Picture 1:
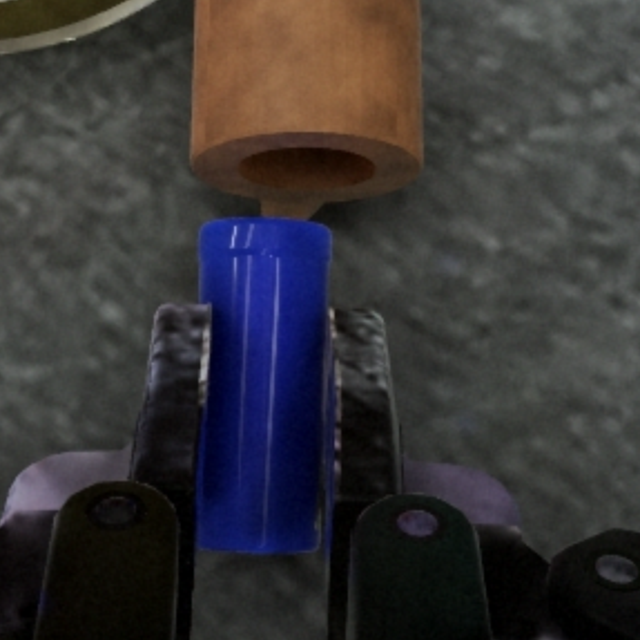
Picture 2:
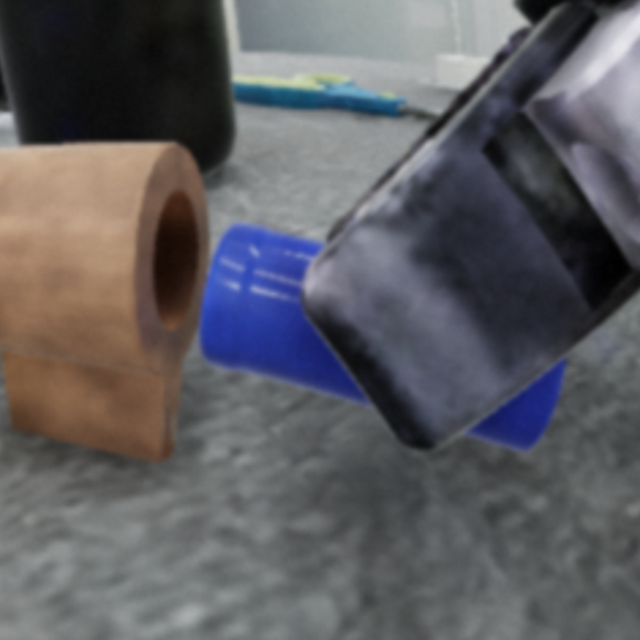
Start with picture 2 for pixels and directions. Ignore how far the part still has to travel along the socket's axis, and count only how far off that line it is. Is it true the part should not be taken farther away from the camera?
No
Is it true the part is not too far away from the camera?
Yes
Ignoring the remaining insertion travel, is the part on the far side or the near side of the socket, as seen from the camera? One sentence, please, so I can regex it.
It is on the near side.
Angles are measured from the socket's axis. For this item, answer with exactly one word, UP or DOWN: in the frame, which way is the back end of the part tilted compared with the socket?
DOWN
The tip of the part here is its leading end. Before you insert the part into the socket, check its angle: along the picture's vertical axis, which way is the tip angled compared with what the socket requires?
Up
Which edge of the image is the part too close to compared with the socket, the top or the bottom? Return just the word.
bottom
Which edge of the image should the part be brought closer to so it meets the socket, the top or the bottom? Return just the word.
top
